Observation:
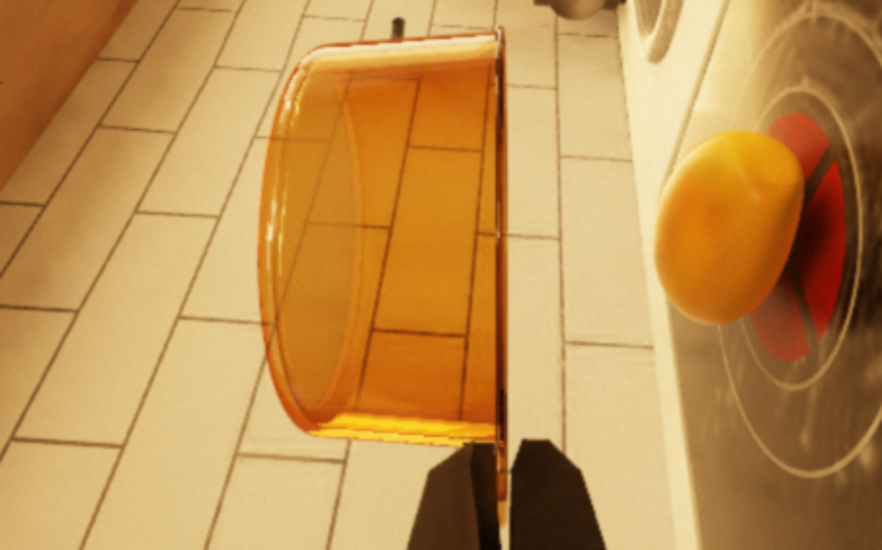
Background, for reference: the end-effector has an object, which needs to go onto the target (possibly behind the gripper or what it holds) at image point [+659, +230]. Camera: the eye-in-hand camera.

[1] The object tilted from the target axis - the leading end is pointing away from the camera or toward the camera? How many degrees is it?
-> 0.3° away
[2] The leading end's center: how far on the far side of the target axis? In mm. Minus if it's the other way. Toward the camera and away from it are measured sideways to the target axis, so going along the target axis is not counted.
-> 2.0
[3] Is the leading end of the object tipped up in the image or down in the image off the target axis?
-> up
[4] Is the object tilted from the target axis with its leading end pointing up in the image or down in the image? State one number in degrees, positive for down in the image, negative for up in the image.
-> -3.8
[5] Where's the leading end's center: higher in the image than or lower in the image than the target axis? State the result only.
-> lower
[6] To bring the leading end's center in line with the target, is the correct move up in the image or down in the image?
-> up
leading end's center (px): (504, 234)
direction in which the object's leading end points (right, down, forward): [1.00, 0.00, 0.02]
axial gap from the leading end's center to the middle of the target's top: 31.7 mm
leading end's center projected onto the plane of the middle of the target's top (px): (656, 244)
